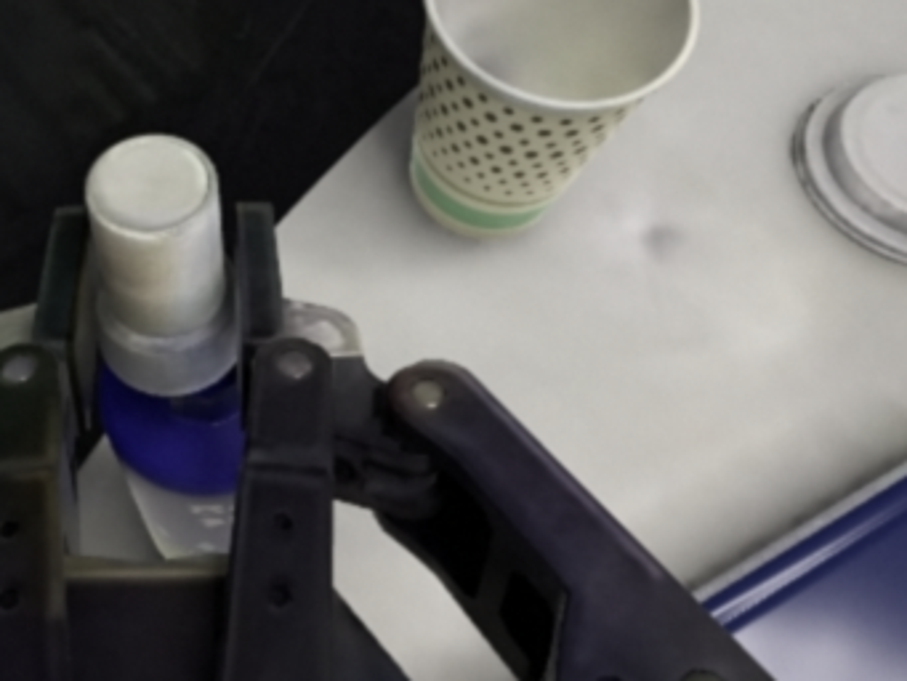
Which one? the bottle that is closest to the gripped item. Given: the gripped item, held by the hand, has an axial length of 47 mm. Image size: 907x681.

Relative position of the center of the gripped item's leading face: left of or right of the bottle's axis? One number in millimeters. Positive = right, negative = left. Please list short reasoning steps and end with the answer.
Lower end at (171, 331), bottle at (200, 354)
Gap along the axis ≈ 21.6 mm
Pushed straight on, it lands at (178, 368)
Its miss has a component of 23.8 px left
Scale that way ≈ 4.58 px/mm
Offset = 23.8 / 4.58 = 5.2 mm
Final answer: -5.2

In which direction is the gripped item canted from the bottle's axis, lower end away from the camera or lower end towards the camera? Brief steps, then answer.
Lower end at (171, 331)
30 mm back along its center line: (159, 243)
If it were straight, that would be at (160, 264)
The difference has a component of 21.9 px away from the camera
At about 5.16 px/mm, that's 21.9 / 5.16 = 4.2 mm
Its top leans asin(4.2 / 30) = 8° that way, so its lower end points towards the camera
Final answer: Towards

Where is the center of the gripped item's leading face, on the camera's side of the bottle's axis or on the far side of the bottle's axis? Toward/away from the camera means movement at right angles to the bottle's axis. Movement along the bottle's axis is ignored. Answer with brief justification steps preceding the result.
Lower end at (171, 331), bottle at (200, 354)
Gap along the axis ≈ 21.6 mm
Pushed straight on, it lands at (178, 368)
Its miss has a component of 10.7 px towards the camera
Scale that way ≈ 4.34 px/mm
Offset = 10.7 / 4.34 = 2.5 mm
Final answer: Camera's side
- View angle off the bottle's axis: 21°
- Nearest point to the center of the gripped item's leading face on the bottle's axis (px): (195, 316)
